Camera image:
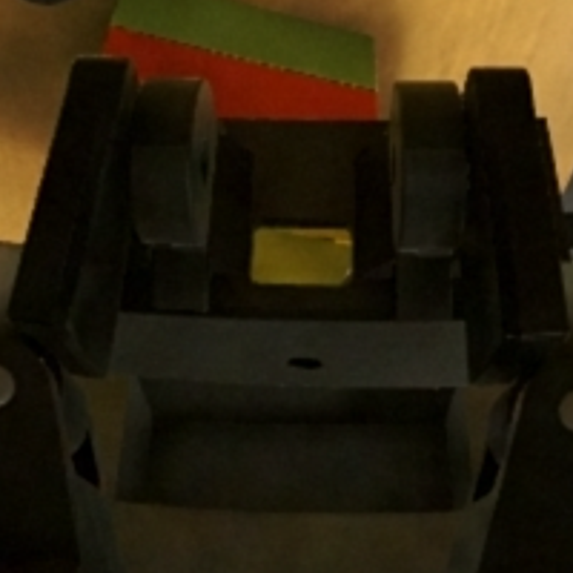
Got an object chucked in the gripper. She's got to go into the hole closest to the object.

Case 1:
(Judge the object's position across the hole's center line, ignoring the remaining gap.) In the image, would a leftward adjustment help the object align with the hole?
Yes

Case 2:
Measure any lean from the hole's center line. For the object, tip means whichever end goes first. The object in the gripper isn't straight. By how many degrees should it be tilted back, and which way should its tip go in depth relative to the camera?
7°, tip toward the camera

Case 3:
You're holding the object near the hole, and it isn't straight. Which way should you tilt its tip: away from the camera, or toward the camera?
toward

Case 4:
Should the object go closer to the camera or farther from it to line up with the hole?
Closer

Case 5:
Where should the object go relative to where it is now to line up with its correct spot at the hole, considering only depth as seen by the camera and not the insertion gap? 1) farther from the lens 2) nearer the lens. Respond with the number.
2
